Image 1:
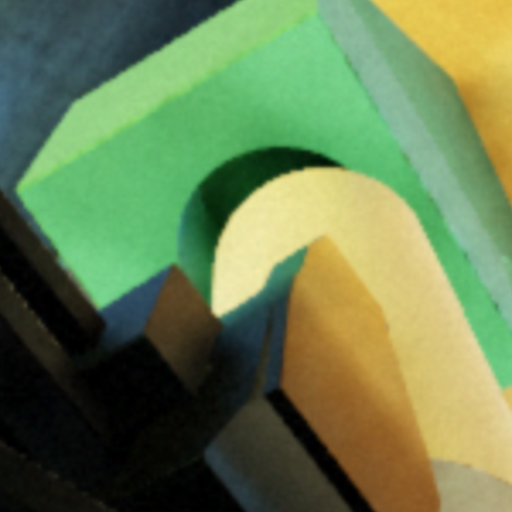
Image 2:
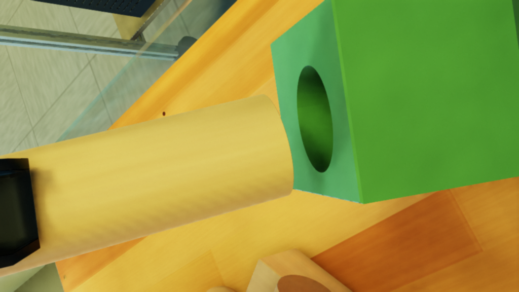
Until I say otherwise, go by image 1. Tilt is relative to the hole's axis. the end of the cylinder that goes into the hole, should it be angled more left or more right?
right

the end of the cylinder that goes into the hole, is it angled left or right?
left

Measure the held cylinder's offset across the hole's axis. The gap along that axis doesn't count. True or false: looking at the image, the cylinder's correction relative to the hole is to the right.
False

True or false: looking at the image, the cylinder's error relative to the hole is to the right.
True

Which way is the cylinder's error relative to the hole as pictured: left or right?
Right

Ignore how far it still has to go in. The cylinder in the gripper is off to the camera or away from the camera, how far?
To the camera, 1 mm.

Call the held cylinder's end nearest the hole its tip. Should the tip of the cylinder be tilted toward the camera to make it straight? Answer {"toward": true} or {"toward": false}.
{"toward": true}
